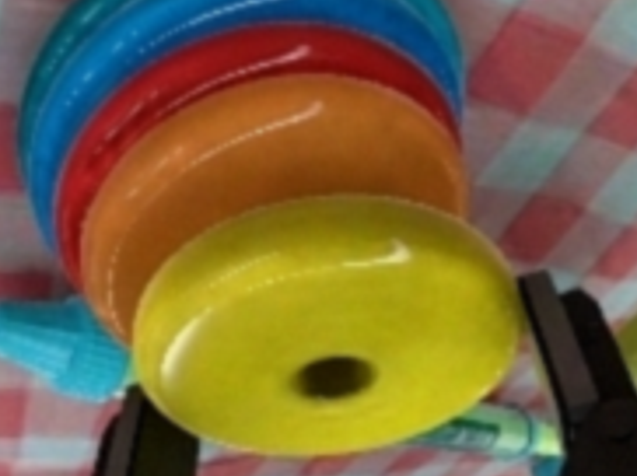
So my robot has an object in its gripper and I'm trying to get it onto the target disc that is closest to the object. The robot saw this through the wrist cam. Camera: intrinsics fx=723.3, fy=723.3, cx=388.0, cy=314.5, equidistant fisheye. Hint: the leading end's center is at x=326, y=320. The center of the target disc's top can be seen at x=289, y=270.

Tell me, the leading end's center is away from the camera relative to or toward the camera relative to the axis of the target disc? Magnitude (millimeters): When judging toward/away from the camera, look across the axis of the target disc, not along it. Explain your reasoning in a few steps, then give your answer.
Leading end at x=326, y=320, target disc at x=289, y=270
Gap along the axis ≈ 16.6 mm
Pushed straight on, it lands at x=303, y=259
Its miss has a component of 5.2 px toward the camera
Scale that way ≈ 2.89 px/mm
Offset = 5.2 / 2.89 = 1.8 mm
Answer: Toward, 1.8 mm

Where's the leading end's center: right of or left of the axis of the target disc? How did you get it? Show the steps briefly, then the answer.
Leading end at x=326, y=320, target disc at x=289, y=270
Gap along the axis ≈ 16.6 mm
Pushed straight on, it lands at x=303, y=259
Its miss has a component of 17.2 px right
Scale that way ≈ 4.65 px/mm
Offset = 17.2 / 4.65 = 3.7 mm
Answer: Right

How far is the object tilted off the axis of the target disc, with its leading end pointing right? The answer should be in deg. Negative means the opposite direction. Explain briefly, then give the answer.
Leading end at x=326, y=320
10 mm back along its center line: x=332, y=362
If it were straight, that would be at x=342, y=360
The difference has a component of 10.1 px left
At about 5.17 px/mm, that's 10.1 / 5.17 = 2.0 mm
Its tail end leans asin(2.0 / 10) = 12° that way, so its leading end points right
Answer: 12

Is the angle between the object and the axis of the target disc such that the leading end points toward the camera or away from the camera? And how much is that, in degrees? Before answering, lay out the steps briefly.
If it were straight, the object would be seen about 57° from end-on
It's seen about 55° from end-on
Its tail end leans 57 - 55 = 2° toward the camera, so its leading end points away from the camera
Answer: Away, 2°
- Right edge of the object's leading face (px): x=504, y=284
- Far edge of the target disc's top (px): x=325, y=362
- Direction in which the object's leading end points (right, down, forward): [-0.15, -0.81, 0.57]
